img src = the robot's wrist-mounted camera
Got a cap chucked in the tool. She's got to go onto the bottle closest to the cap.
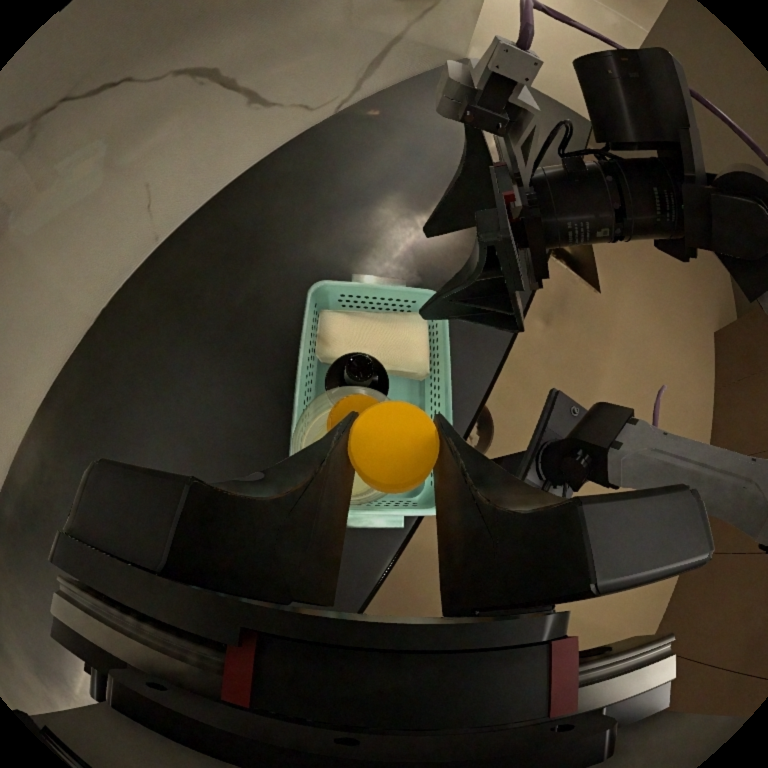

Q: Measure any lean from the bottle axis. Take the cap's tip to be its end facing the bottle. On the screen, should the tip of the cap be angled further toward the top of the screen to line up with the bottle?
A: Yes
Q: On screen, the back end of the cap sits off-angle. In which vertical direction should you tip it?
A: Down
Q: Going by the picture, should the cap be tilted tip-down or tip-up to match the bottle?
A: tip-up
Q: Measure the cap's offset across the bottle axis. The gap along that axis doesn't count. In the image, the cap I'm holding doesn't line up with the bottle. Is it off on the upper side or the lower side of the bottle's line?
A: lower
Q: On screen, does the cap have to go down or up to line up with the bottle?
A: Up
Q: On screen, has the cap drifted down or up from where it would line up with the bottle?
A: Down
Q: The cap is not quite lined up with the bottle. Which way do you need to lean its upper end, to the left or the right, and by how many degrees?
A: To the right, 9.9°
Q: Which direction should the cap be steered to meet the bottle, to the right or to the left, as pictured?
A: It should be steered to the left.
